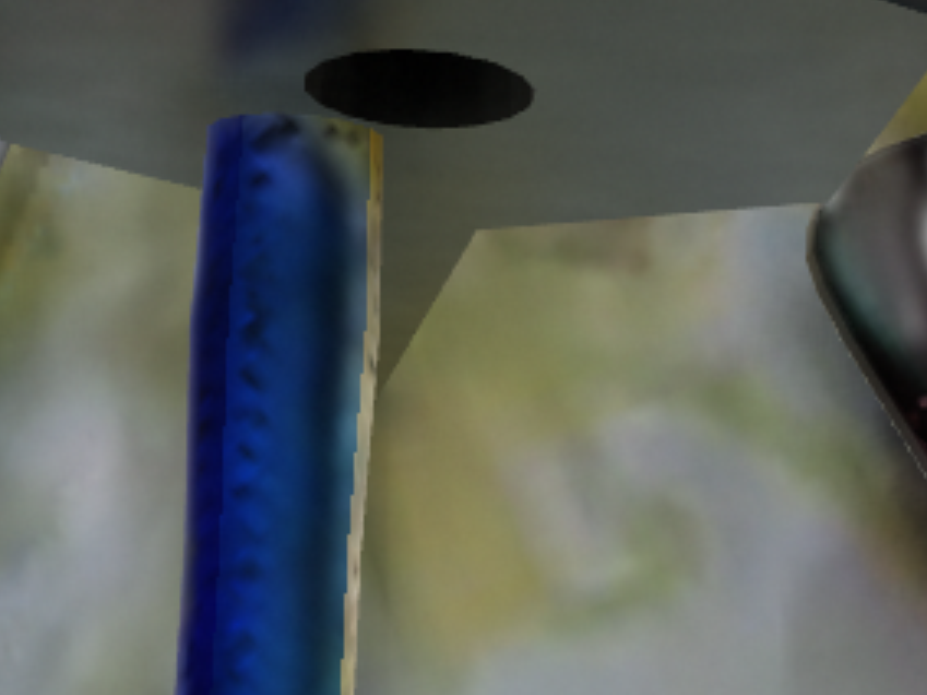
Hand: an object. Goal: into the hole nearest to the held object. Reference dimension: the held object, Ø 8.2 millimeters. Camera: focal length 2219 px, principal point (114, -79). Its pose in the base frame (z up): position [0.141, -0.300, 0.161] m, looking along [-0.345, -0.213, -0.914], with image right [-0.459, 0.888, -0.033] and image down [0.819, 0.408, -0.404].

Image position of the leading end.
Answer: (294, 135)
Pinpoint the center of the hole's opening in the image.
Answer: (418, 90)
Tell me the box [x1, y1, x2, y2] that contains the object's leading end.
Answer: [206, 113, 383, 156]
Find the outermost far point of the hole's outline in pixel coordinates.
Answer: (413, 127)
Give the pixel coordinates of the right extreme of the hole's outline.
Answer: (535, 98)
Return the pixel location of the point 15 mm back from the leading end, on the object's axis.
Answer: (275, 475)
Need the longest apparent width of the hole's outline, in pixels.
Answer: 230
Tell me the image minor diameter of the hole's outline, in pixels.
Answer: 78
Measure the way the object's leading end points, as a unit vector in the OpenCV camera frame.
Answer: [0.08, -0.94, 0.33]
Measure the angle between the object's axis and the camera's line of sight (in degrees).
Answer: 76
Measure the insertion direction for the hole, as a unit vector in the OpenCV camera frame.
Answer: [0.10, -0.91, 0.40]
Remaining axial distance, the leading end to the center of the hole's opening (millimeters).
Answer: 1.3 mm
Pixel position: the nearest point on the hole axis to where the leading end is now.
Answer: (416, 119)
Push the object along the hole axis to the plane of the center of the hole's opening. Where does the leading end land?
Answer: (296, 107)
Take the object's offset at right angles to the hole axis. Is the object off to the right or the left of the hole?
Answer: It's off to the left.
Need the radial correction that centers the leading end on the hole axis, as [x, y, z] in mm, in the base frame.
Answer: [-1.9, 4.8, 3.6]
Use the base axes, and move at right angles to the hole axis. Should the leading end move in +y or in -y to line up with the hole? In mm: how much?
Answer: 4.8 mm +y
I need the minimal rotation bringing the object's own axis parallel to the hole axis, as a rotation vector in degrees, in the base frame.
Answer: [2, -4, -1]
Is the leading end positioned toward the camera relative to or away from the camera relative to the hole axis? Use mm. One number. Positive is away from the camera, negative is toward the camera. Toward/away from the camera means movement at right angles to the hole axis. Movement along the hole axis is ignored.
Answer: 3.4
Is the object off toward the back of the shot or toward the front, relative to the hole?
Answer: Toward the back
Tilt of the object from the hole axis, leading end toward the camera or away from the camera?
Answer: toward
